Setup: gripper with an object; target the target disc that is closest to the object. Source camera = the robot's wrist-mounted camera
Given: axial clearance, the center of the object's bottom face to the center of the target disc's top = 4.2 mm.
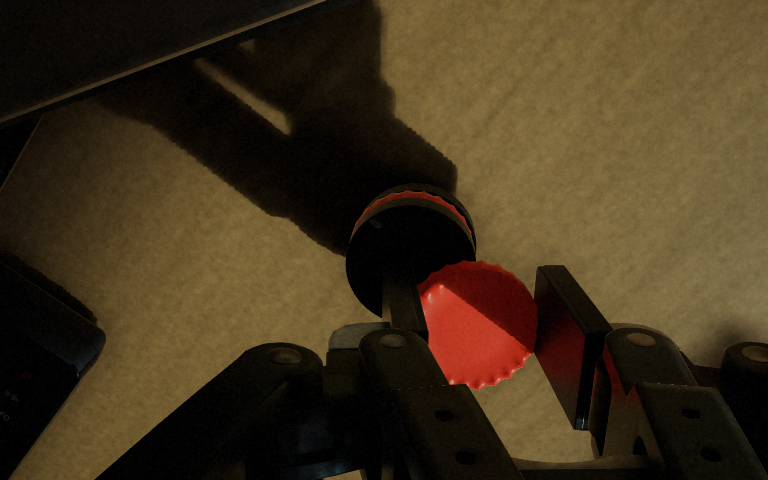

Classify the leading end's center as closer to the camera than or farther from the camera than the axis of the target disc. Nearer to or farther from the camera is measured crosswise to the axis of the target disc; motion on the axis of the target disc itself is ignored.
farther
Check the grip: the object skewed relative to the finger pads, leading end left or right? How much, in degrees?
0°
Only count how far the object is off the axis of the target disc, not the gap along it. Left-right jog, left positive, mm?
14.5 mm
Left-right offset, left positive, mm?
-14.5 mm
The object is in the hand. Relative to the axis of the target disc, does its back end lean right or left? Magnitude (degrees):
8° right
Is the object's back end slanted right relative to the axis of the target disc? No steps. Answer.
yes
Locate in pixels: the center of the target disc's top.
(410, 267)
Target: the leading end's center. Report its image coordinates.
(468, 320)
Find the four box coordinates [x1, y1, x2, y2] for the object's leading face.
[403, 259, 534, 377]
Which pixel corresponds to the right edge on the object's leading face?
(534, 318)
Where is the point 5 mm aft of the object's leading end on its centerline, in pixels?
(472, 329)
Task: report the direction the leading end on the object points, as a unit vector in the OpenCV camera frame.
[-0.05, -0.34, 0.94]
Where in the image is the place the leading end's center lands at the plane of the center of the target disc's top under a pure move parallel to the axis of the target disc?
(468, 312)
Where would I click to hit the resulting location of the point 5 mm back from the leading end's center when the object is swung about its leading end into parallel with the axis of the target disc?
(469, 330)
